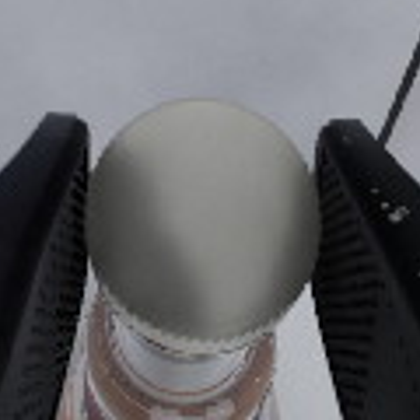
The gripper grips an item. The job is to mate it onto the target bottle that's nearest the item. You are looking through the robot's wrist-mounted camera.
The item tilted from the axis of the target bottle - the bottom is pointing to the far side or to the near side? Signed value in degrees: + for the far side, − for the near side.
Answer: 12
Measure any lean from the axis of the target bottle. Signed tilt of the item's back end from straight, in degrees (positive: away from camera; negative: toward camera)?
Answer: -12°
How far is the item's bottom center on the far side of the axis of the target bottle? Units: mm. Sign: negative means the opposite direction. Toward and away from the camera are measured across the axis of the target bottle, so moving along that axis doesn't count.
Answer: -3.8
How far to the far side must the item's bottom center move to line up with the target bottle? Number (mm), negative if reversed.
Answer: 3.8
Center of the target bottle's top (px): [187, 284]
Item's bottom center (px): [198, 235]
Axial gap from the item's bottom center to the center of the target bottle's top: 27.6 mm
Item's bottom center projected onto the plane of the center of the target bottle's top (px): [187, 308]
